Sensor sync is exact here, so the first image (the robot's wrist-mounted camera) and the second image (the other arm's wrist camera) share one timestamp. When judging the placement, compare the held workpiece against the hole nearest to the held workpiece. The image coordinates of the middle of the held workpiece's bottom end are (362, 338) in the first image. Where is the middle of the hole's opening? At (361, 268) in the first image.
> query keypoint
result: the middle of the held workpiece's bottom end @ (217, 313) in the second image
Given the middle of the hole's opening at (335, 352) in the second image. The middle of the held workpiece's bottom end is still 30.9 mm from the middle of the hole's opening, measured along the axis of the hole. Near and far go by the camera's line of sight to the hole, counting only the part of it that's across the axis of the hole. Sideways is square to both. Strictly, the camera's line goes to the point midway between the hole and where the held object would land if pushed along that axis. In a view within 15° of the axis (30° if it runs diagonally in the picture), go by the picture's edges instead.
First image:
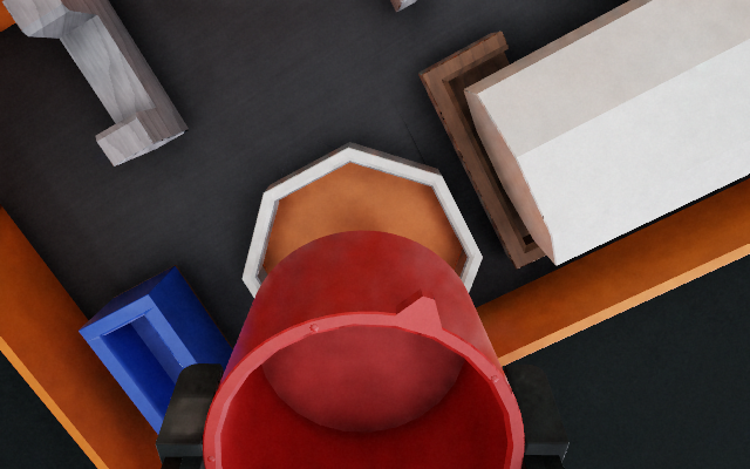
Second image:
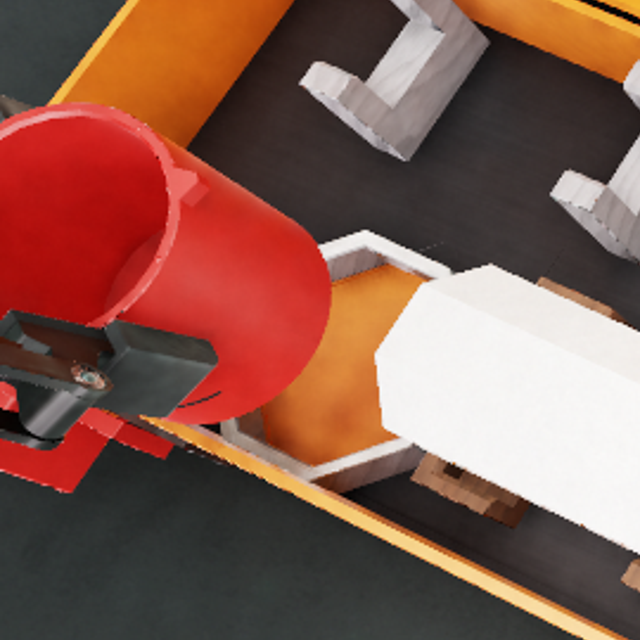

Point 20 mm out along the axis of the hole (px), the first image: (360, 296)
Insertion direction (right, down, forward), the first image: [0.00, -0.30, 0.95]
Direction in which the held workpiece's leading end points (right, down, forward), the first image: [-0.03, -0.32, 0.95]
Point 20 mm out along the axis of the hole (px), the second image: (275, 317)
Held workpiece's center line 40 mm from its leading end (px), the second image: (55, 229)
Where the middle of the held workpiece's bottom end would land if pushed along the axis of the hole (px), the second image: (316, 368)
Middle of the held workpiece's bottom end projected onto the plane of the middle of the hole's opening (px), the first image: (364, 288)
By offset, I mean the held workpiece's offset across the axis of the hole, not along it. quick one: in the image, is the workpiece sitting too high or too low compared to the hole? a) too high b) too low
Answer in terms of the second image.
b
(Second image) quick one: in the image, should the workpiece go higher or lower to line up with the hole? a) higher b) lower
a
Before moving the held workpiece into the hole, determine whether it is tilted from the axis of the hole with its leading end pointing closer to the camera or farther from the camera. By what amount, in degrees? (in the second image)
Farther, 1°
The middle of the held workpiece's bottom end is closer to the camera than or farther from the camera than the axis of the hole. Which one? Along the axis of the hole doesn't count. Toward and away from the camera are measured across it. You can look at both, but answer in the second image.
Farther
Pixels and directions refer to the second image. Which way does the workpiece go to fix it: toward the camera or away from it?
Toward the camera, 1.8 mm.
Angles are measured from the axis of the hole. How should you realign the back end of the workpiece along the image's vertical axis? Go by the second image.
Tilt it up
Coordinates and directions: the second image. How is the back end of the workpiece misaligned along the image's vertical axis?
Tilted down
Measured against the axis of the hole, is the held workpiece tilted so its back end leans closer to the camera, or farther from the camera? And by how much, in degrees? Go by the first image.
Farther, 1°
